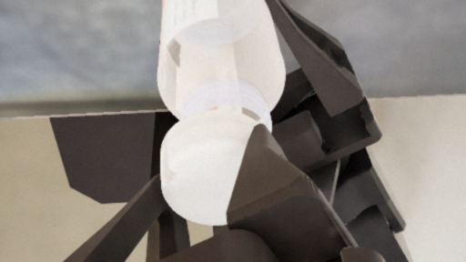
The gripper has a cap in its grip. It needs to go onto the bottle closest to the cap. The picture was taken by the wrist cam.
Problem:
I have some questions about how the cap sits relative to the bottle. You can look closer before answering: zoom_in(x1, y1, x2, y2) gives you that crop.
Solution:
zoom_in(110, 60, 290, 240)
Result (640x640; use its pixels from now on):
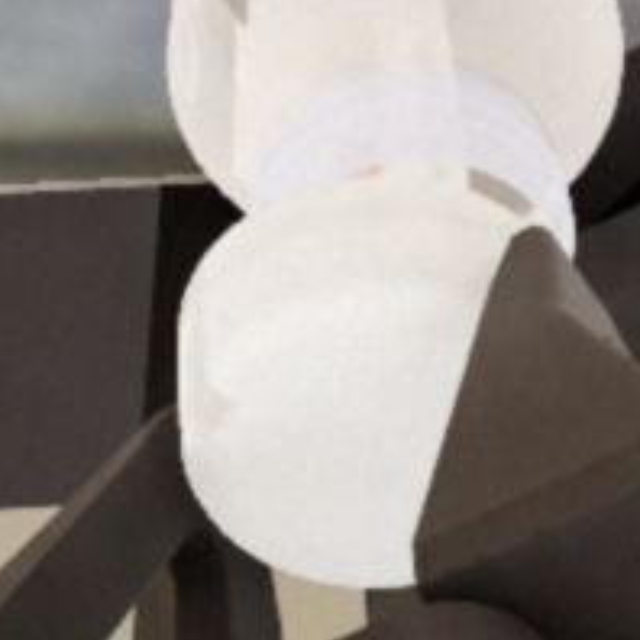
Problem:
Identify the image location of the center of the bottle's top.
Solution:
[415, 280]
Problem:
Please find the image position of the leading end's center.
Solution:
[378, 326]
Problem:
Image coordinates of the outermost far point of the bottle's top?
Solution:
[423, 395]
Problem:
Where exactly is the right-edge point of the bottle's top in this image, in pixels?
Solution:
[573, 267]
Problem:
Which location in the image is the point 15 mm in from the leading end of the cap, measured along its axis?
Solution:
[383, 424]
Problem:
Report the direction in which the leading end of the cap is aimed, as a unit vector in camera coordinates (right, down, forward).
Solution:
[-0.06, -0.62, 0.78]
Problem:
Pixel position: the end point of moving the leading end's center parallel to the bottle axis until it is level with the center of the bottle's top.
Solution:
[375, 282]
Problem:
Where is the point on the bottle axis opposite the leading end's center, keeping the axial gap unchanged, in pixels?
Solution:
[419, 324]
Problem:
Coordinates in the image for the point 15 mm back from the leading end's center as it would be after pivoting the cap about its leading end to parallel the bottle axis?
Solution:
[384, 425]
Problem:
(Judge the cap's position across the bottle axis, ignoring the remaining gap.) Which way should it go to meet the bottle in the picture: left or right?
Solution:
Right
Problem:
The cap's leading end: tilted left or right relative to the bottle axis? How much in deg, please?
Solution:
0.4 degrees right
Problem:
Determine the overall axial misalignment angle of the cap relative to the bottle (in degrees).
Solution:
0.7
